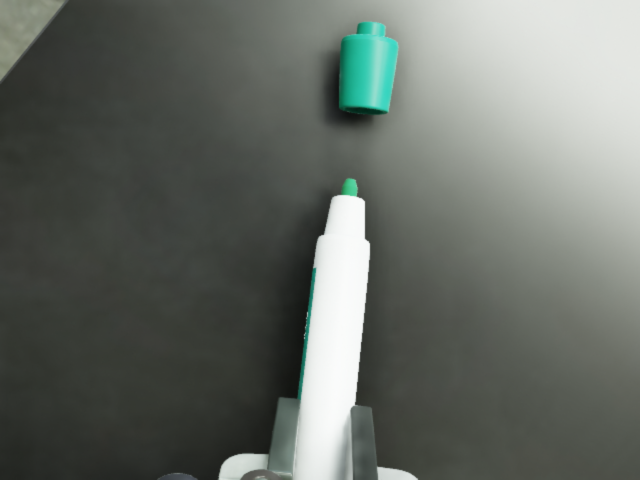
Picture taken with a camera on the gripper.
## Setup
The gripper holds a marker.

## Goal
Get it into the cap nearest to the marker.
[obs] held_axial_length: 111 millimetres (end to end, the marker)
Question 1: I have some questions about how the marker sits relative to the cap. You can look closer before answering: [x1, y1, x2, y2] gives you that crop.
[250, 70, 480, 300]
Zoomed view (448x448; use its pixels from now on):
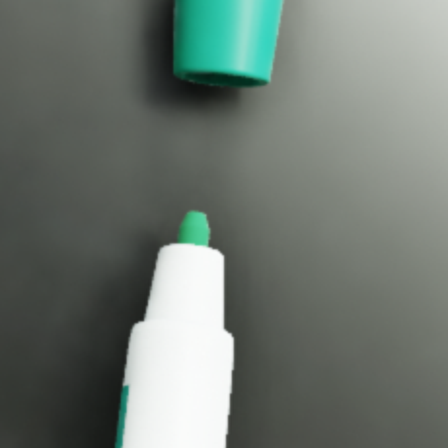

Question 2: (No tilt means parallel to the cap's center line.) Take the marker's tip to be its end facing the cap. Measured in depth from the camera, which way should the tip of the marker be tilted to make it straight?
Toward the camera

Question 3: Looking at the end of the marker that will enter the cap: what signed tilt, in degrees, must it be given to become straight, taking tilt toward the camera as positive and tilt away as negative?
15°
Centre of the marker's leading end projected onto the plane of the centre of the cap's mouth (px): [212, 75]
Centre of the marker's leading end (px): [196, 213]
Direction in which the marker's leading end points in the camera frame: [0.12, -0.97, 0.21]
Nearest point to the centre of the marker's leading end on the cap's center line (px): [205, 215]
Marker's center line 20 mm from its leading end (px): [183, 327]

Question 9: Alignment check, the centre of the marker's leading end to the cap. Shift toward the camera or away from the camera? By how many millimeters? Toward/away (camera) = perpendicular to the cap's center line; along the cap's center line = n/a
Unclear from this view: probably between 3.0 mm toward and 7.0 mm away. A closer look or another angle would help.
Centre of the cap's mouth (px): [221, 79]
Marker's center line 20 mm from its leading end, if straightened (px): [182, 329]
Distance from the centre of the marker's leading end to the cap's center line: 3.5 mm
